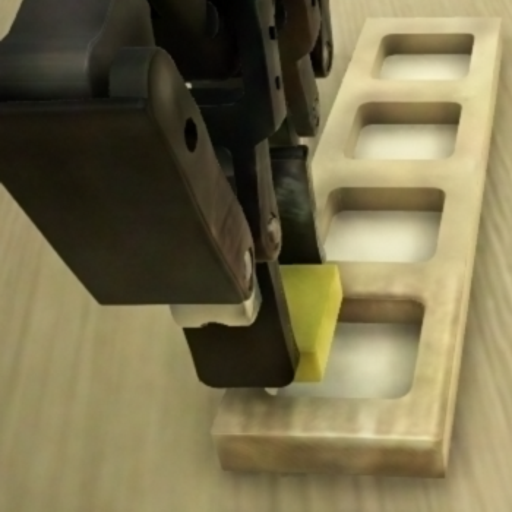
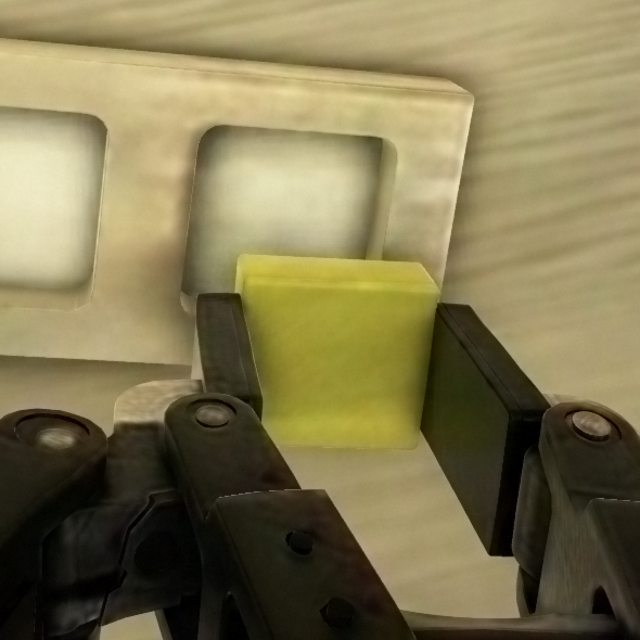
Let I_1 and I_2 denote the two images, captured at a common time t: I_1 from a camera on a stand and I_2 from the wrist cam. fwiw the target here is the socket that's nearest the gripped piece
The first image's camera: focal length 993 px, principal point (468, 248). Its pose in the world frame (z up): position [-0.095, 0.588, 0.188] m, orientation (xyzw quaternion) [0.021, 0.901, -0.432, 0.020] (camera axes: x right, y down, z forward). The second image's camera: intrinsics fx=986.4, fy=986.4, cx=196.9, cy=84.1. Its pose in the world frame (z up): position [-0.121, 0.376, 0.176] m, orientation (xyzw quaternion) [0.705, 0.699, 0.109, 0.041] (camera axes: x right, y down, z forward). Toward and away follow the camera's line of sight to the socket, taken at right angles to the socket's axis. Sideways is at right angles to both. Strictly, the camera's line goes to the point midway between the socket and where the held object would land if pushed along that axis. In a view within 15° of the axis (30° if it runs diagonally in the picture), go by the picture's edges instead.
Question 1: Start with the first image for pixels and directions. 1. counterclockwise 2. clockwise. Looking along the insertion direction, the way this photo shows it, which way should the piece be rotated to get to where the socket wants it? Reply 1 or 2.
2

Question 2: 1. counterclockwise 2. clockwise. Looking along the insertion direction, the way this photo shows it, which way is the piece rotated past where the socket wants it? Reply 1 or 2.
1

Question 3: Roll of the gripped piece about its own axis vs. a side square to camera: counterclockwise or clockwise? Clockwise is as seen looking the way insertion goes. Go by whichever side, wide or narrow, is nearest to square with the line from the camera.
clockwise

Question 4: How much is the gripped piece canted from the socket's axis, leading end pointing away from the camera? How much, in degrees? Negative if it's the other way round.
-2

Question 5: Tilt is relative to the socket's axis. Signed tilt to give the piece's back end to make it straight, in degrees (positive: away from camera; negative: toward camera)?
-2°

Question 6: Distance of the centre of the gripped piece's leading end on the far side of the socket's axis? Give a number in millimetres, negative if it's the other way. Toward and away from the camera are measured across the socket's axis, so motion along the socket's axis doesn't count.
0

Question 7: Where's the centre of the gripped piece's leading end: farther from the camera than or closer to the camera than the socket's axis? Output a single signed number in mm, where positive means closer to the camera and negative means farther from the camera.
0

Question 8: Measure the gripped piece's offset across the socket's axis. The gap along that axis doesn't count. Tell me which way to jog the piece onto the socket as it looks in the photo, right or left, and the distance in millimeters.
Right, 17 millimeters
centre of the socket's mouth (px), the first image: (347, 344)
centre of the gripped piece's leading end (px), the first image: (274, 338)
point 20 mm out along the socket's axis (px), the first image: (337, 284)
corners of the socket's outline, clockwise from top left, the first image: (293, 296), (427, 298), (409, 399), (260, 394)
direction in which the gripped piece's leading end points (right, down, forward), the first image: [0.06, 0.80, 0.60]
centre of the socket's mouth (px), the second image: (288, 229)
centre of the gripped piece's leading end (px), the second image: (321, 336)
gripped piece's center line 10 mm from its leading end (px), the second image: (333, 365)
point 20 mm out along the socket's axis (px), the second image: (312, 274)
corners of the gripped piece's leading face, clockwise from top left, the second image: (237, 251), (422, 260), (401, 417), (223, 411)
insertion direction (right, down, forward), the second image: [-0.10, -0.21, 0.97]
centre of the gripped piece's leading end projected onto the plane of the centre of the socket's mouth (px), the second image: (311, 316)
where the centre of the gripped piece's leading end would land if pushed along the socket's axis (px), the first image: (279, 361)
